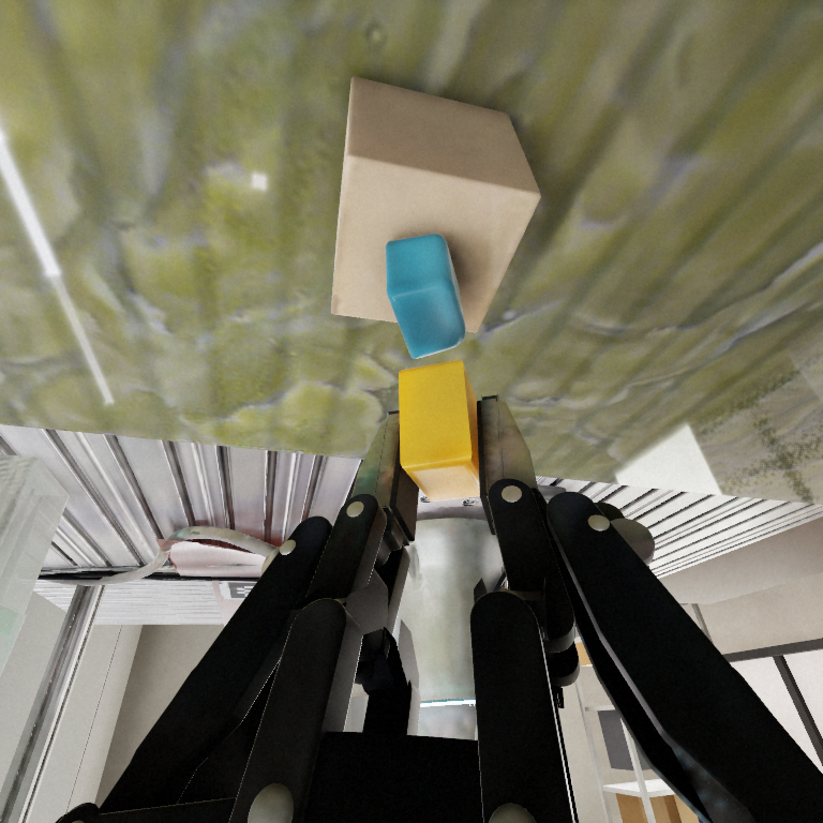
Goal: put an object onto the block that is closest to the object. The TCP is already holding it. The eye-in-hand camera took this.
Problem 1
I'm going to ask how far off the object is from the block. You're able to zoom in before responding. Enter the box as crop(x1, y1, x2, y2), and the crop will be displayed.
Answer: crop(270, 230, 610, 570)
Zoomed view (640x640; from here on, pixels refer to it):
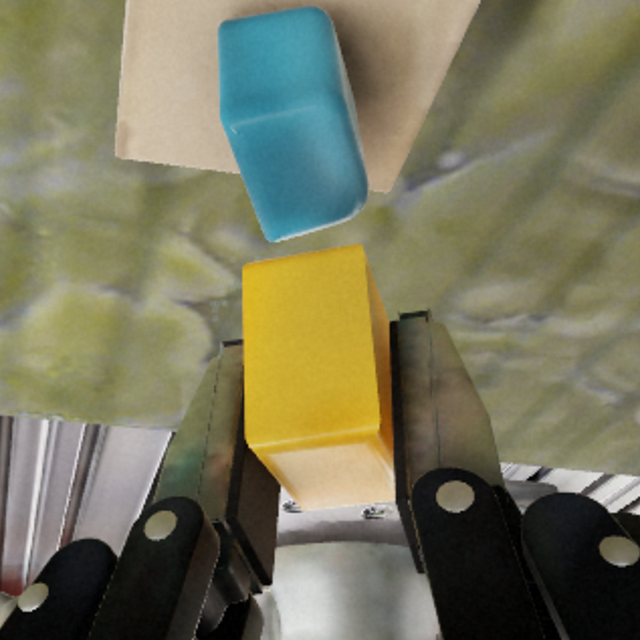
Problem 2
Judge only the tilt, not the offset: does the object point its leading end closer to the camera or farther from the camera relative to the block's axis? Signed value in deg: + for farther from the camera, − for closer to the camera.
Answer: -7.2
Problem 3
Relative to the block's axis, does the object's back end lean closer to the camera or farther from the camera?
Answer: farther
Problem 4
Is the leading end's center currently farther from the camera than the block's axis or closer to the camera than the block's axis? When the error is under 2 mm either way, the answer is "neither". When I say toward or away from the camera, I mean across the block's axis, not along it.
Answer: farther
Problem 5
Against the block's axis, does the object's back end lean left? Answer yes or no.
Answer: yes
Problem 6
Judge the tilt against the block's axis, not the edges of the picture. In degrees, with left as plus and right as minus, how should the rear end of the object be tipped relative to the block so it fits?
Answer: -2.2°
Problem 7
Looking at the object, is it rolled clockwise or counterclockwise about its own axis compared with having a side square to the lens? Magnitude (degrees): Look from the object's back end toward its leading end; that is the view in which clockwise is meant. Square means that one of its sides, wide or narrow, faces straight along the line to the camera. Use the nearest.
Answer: counterclockwise, 11.2 deg
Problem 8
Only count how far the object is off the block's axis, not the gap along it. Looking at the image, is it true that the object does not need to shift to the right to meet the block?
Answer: Yes
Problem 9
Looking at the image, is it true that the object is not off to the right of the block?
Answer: No
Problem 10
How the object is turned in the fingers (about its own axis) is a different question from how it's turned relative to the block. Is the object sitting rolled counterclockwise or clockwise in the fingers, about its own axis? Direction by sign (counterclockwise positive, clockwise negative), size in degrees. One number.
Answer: -0.4
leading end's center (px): (322, 300)
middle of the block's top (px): (302, 181)
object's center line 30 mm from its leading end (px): (334, 470)
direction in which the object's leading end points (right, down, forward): [-0.03, -0.89, 0.46]
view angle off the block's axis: 44.3 deg
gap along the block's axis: 16.3 mm
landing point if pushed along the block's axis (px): (314, 229)
